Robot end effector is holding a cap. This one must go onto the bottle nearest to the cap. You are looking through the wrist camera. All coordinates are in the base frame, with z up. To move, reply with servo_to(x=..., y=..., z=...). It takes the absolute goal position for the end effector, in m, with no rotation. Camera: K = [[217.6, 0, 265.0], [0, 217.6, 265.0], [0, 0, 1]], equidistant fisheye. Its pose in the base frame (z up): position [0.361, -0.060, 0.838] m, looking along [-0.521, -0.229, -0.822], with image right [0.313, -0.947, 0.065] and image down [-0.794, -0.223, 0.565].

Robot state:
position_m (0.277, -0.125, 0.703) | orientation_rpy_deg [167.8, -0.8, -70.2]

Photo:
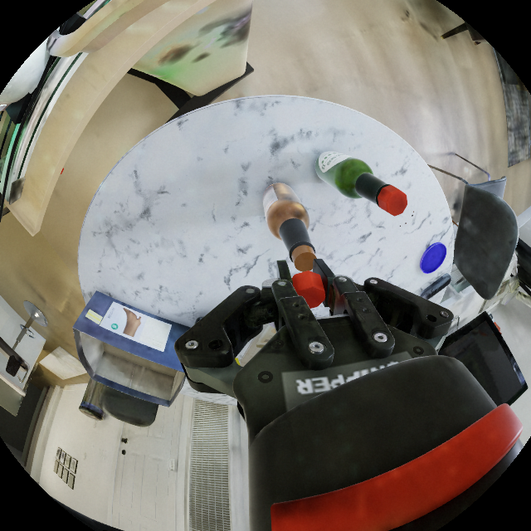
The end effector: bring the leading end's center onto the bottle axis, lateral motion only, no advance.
servo_to(x=0.274, y=-0.136, z=0.703)

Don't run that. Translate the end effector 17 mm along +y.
servo_to(x=0.277, y=-0.108, z=0.703)
